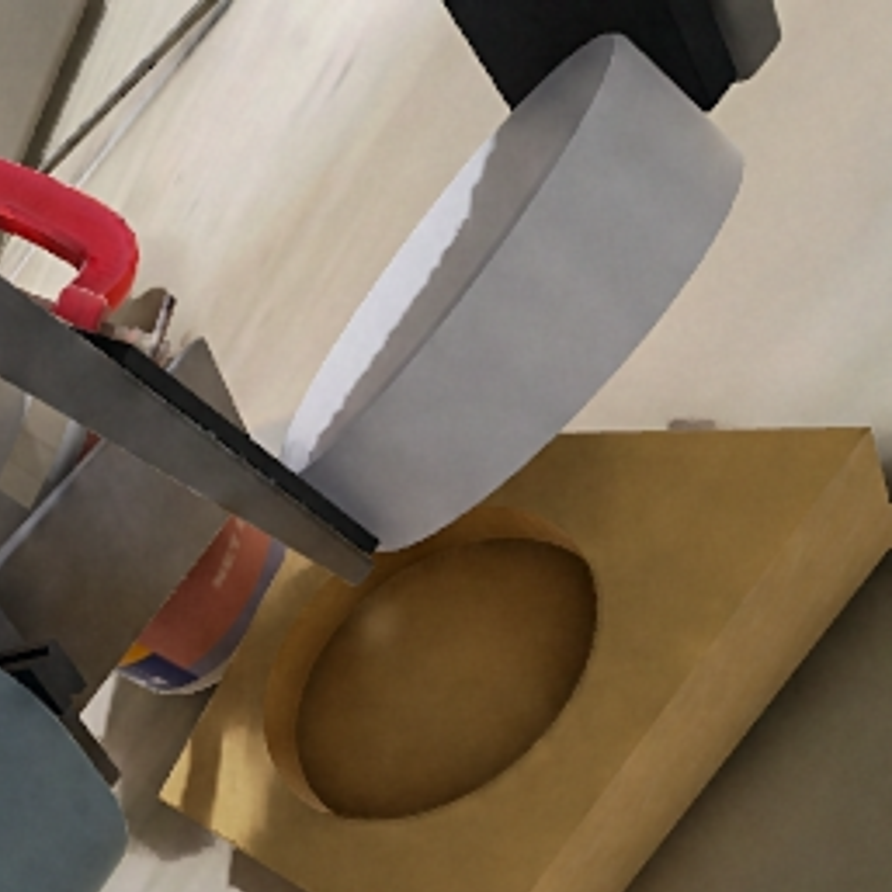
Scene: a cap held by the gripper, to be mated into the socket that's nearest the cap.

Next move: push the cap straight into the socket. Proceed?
Not yet. Swing the cap's back end 6° right and 27° toward the camera, pivoting on its leading end. Shift the cap 35.1 mm left and 15.1 mm toward the camera. Then push it straight in.
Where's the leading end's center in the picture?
(513,376)
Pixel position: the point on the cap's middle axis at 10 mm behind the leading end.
(460,334)
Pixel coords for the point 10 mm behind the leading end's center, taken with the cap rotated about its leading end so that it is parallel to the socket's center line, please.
(482,333)
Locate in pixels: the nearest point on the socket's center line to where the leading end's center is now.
(351,631)
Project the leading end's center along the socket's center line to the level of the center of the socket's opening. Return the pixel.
(555,435)
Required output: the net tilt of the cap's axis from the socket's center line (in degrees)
27
